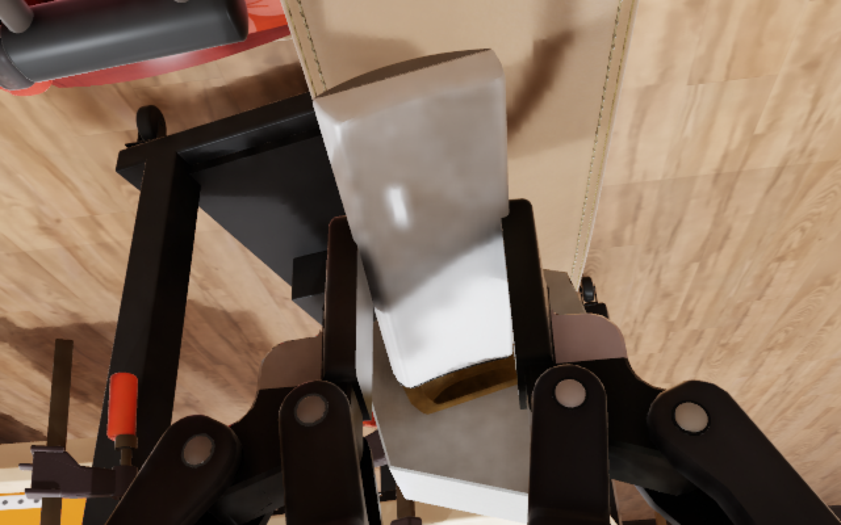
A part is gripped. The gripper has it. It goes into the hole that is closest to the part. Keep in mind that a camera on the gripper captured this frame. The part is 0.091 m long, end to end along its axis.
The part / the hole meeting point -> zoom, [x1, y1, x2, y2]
[180, 0, 640, 460]
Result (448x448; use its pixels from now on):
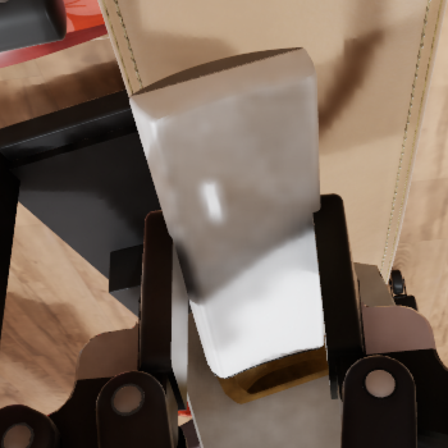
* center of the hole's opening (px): [295, 354]
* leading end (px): [267, 352]
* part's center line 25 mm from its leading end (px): [258, 299]
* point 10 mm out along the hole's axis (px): [294, 340]
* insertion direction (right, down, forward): [0.10, 0.50, 0.86]
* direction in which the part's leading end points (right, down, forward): [0.12, 0.61, 0.79]
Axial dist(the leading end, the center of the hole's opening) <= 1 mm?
no
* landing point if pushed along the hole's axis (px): [268, 360]
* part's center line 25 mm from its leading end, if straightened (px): [261, 312]
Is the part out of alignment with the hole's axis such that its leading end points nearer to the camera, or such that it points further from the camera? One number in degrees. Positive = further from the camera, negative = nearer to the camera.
-8
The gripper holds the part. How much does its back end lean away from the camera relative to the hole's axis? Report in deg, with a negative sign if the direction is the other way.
8
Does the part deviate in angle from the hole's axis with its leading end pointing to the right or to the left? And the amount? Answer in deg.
right, 1°
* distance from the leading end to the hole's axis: 7.6 mm
